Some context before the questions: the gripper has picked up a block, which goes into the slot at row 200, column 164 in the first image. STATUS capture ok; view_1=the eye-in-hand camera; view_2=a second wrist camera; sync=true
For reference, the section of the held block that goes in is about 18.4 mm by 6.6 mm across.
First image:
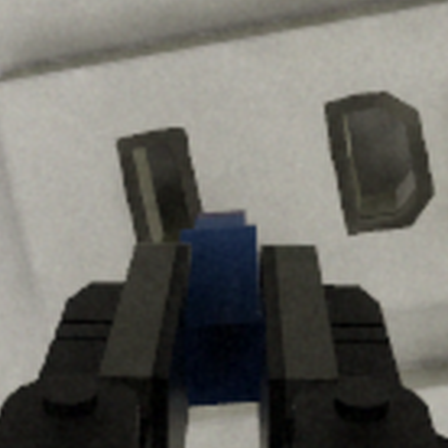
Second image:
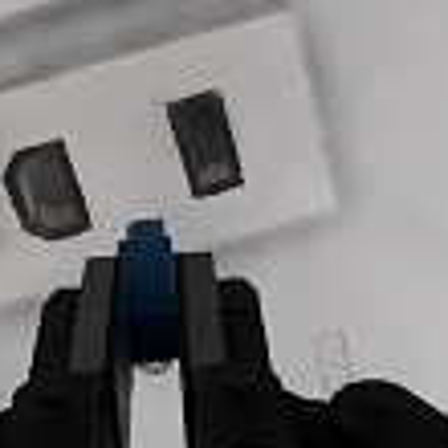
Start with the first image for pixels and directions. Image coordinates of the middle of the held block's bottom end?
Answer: (226, 276)

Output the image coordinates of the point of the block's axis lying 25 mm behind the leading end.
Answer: (223, 360)

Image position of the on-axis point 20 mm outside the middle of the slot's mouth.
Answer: (145, 245)

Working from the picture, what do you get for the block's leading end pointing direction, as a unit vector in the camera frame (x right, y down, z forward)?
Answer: [-0.02, -0.17, 0.98]

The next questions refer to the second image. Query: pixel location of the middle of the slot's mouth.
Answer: (206, 145)

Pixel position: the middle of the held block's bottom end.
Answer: (154, 262)

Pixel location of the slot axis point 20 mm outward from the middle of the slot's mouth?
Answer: (216, 183)

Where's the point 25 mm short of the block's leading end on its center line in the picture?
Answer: (152, 337)

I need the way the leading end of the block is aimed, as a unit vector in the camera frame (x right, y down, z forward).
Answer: [-0.06, -0.55, 0.83]

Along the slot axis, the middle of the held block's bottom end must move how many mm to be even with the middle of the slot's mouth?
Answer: 41.7 mm

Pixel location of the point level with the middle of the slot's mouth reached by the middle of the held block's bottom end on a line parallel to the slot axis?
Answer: (141, 170)

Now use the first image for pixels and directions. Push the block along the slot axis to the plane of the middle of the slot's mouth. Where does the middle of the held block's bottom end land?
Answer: (250, 177)

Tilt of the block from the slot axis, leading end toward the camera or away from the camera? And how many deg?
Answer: Away, 2 deg

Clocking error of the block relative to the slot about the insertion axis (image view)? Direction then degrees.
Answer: CW 6 deg

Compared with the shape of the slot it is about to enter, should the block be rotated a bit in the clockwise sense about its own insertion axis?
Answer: No

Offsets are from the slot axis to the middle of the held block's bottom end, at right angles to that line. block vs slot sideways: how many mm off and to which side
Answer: 12.6 mm, right

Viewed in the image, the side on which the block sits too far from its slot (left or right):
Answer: Right

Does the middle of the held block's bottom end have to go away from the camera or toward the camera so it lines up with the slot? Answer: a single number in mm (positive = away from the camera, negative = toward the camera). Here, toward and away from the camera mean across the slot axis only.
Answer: 8.8

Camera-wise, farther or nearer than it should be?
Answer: Nearer

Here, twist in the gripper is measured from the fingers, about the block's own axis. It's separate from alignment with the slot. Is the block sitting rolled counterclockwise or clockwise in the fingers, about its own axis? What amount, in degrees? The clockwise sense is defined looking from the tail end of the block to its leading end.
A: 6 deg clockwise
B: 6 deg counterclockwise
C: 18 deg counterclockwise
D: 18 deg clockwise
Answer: B

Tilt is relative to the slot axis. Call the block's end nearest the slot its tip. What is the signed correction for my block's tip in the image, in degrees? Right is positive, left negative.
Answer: 4°

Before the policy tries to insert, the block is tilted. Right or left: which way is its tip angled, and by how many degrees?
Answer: Left, 4 degrees

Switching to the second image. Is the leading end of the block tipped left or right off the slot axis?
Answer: Right
